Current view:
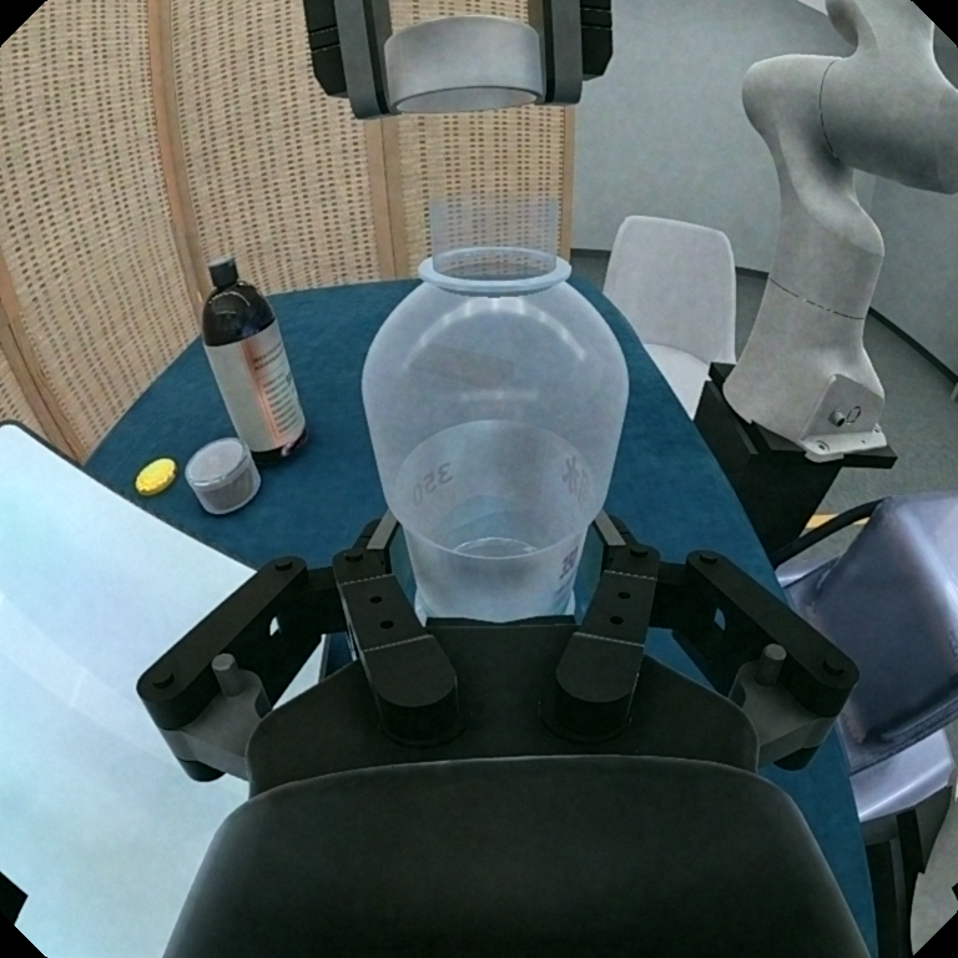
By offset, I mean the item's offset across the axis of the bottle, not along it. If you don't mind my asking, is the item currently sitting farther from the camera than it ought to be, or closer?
farther
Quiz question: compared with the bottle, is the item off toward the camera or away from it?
Away from it
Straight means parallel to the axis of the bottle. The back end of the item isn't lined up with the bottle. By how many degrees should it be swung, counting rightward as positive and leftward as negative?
+2°
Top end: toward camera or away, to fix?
toward
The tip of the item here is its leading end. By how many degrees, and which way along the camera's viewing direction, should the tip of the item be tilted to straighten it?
5° away from the camera
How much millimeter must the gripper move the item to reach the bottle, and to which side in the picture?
4.8 mm to the right
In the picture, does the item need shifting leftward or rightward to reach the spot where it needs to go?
It needs shifting rightward.
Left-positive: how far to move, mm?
-4.8 mm
